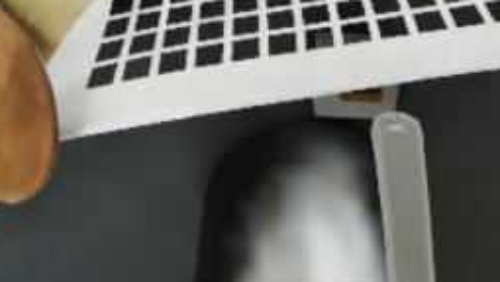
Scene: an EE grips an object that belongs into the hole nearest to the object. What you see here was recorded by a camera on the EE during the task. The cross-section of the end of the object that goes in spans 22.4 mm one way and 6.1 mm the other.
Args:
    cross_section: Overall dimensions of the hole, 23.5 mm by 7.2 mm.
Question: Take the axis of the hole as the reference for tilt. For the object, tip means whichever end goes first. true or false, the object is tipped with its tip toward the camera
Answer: false

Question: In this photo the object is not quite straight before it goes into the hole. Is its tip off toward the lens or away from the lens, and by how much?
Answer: Away from the lens, 3°

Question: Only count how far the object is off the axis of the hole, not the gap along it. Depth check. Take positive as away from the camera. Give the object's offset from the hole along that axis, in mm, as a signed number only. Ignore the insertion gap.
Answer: +5

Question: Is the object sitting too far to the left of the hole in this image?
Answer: No

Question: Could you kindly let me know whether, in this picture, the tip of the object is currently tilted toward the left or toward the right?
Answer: The tip is tilted toward the right.

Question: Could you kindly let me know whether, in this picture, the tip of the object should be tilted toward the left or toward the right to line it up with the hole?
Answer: The tip should be tilted toward the left.
